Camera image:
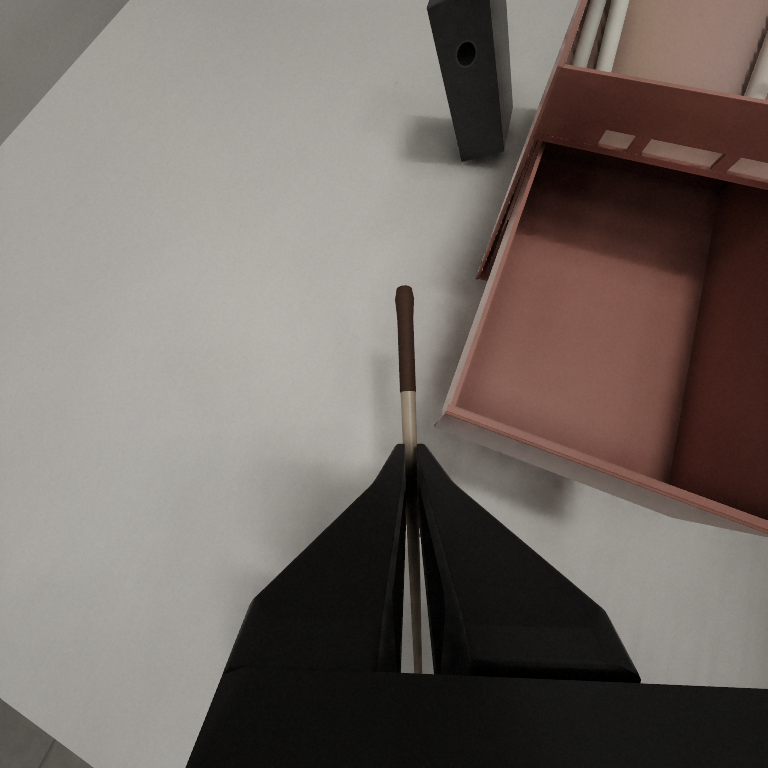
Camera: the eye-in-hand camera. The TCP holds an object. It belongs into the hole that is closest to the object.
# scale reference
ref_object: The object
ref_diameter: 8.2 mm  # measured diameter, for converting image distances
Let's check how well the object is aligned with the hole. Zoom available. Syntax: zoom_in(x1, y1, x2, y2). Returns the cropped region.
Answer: zoom_in(200, 0, 670, 470)
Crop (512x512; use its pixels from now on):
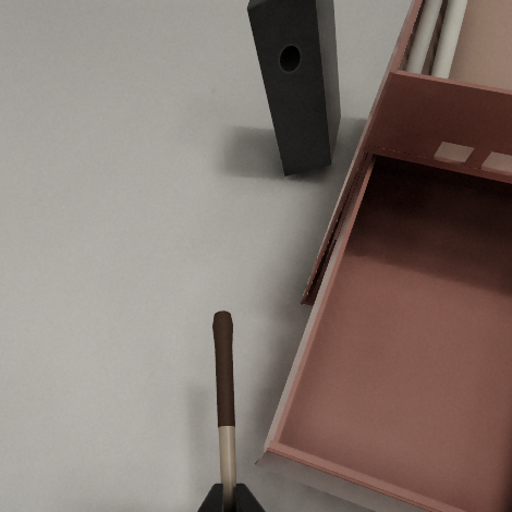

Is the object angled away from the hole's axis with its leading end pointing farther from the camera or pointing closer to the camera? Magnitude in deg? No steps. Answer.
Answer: 0.8 deg closer

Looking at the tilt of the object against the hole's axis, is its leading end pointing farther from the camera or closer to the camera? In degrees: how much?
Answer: 0.8 deg closer

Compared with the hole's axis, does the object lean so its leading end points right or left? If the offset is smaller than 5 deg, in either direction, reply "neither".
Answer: left

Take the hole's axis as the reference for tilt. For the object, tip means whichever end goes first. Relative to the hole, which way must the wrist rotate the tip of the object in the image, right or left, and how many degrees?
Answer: Right, 15.4 degrees

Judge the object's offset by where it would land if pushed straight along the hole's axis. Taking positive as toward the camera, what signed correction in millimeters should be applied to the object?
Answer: -1.6 mm

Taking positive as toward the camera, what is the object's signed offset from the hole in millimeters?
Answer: +1.6 mm

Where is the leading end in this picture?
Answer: (222, 315)

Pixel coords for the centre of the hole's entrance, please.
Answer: (290, 59)

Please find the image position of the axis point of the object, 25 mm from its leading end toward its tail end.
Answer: (224, 374)

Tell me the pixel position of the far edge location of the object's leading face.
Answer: (221, 319)

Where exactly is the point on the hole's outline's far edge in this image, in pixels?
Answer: (286, 71)

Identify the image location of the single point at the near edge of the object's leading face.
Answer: (223, 310)

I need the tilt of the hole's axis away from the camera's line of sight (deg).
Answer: 28.3

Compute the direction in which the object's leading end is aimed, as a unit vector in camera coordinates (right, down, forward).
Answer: [-0.02, -0.98, 0.21]

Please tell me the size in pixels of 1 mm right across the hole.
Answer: 2.0

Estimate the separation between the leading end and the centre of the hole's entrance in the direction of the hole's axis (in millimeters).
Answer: 150.9

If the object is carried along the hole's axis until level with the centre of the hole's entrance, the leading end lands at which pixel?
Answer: (290, 54)

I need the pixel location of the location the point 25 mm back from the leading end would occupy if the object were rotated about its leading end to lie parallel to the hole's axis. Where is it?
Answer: (207, 372)
